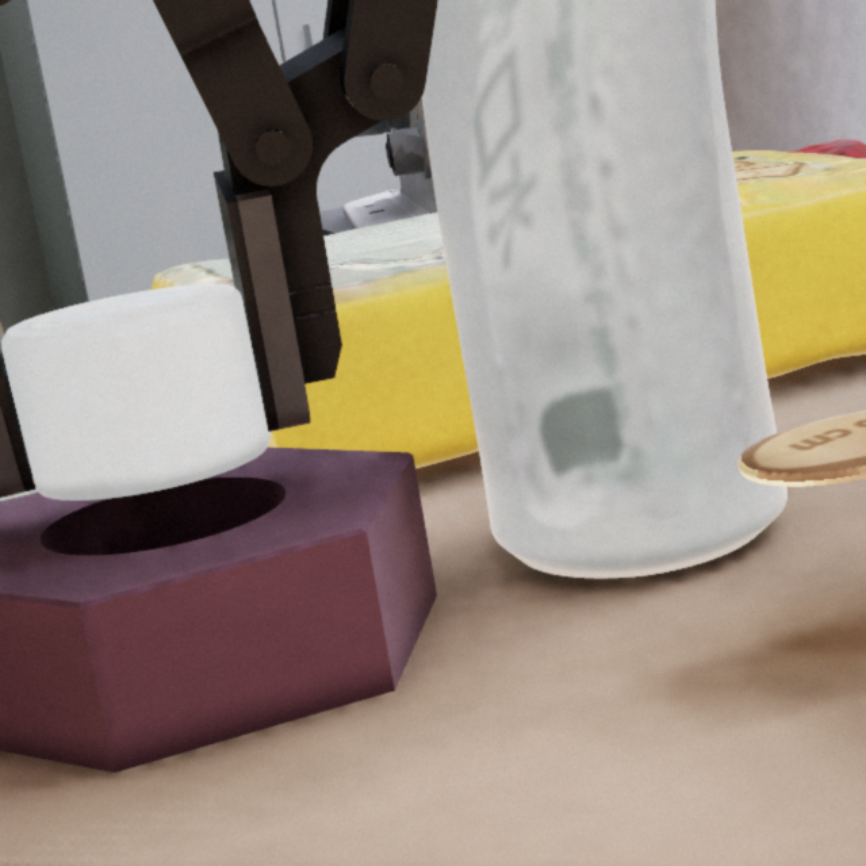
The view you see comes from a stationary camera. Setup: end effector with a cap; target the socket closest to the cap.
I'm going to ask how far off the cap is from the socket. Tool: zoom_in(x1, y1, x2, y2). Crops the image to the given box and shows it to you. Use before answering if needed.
zoom_in(0, 200, 430, 630)
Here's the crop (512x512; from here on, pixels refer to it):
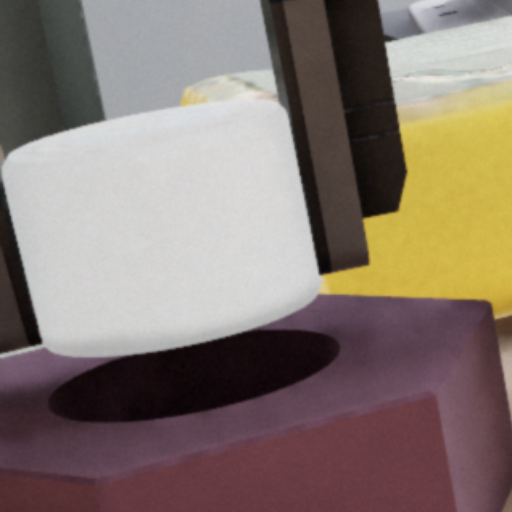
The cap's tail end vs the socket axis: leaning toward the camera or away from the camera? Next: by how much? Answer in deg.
Away, 1 deg
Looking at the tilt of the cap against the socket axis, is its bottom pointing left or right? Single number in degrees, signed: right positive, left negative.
0
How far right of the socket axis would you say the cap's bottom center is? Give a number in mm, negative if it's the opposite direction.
0.0
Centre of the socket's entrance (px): (194, 373)
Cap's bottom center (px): (182, 316)
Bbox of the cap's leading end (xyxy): [39, 277, 323, 359]
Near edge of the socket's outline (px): (202, 411)
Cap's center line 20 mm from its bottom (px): (151, 167)
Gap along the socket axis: 7.4 mm
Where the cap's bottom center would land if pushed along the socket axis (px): (193, 370)
